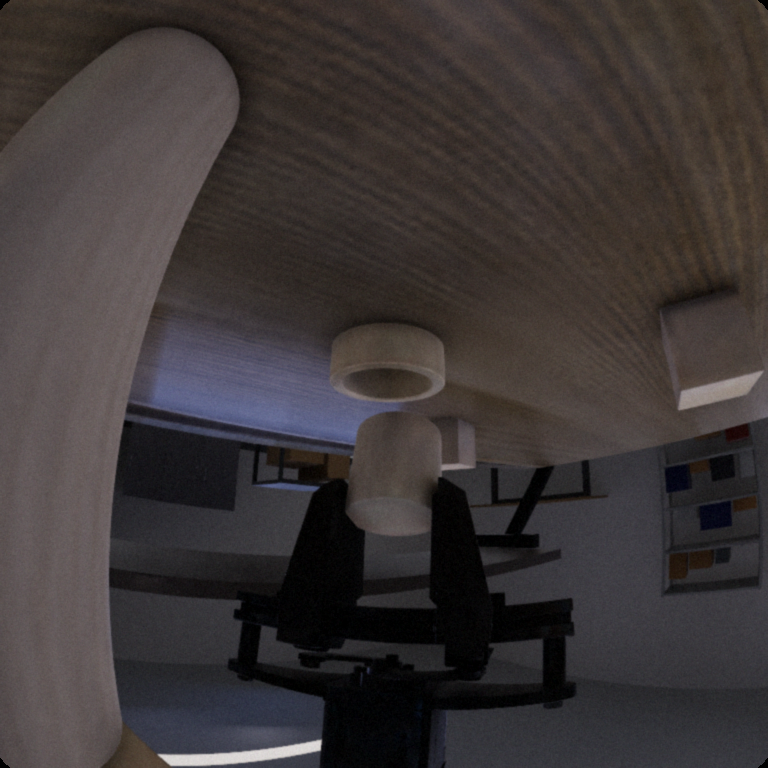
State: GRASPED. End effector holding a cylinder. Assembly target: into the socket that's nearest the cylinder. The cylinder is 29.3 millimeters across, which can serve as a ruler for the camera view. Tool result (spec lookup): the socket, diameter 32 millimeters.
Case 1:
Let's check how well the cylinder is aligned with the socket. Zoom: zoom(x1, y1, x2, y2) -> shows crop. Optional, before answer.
zoom(300, 310, 560, 570)
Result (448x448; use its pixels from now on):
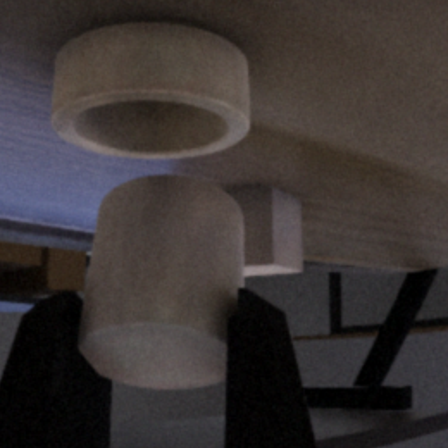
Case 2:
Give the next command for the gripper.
Tilt the cylinder's back end 3 degrees right and 24 degrees to the far side, pivoting on its leading end. Shift the cylinder 5 mm left. Then push it straight in.
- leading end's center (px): (170, 220)
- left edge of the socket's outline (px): (72, 129)
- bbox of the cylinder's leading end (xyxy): [98, 173, 243, 259]
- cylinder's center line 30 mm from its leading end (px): (159, 357)
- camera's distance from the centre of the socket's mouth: 13.4 cm
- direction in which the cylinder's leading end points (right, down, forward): [0.09, -0.72, 0.69]
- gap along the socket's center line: 19 mm
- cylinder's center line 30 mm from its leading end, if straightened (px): (167, 370)
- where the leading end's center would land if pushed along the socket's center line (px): (171, 131)
